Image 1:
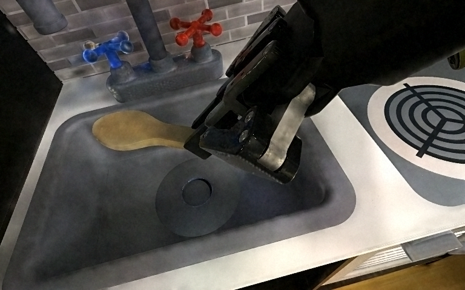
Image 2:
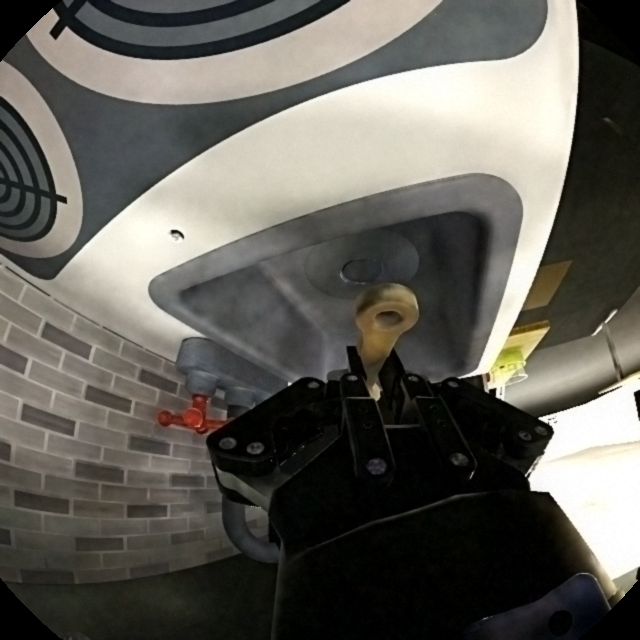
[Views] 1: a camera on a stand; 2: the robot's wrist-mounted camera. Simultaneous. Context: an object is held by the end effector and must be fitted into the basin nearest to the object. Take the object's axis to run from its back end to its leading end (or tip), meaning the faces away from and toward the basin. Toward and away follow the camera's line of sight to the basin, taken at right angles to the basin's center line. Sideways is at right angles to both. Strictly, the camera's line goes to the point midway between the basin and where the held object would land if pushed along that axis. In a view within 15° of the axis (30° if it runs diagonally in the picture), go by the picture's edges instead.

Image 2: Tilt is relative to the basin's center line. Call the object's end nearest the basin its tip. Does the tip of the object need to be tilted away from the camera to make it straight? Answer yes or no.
no
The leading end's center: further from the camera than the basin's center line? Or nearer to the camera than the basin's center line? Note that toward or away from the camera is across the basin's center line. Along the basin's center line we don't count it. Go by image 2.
nearer
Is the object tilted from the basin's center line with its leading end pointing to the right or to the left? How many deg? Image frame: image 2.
0°
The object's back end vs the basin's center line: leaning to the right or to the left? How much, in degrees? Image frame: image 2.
0°
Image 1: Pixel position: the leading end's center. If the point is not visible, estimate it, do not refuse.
(182, 143)
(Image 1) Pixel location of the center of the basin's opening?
(175, 154)
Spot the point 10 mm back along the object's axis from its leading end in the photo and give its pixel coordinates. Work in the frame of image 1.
(179, 136)
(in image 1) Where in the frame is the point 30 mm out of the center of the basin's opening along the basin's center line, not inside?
(163, 132)
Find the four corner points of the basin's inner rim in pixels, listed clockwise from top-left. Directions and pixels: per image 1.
(69, 123), (269, 74), (340, 201), (19, 287)
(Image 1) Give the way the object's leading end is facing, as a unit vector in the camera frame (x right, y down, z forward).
[0.00, 0.61, 0.79]
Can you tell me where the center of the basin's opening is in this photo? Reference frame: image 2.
(366, 350)
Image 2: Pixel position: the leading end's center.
(367, 364)
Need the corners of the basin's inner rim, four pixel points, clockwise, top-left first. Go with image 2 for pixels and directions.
(164, 297), (493, 203), (463, 373), (324, 393)
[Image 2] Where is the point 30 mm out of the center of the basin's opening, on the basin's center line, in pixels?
(369, 390)
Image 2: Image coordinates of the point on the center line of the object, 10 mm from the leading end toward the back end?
(368, 378)
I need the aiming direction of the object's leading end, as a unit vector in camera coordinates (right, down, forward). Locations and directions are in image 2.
[0.02, -0.81, 0.58]
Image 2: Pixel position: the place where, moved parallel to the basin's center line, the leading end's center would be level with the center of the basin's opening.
(366, 344)
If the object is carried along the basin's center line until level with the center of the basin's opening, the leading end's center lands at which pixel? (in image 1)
(186, 153)
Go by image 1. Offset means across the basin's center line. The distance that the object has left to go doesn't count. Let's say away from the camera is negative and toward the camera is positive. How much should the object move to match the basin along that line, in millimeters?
-5 mm
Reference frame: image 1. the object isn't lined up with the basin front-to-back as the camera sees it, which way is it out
forward, toward the camera
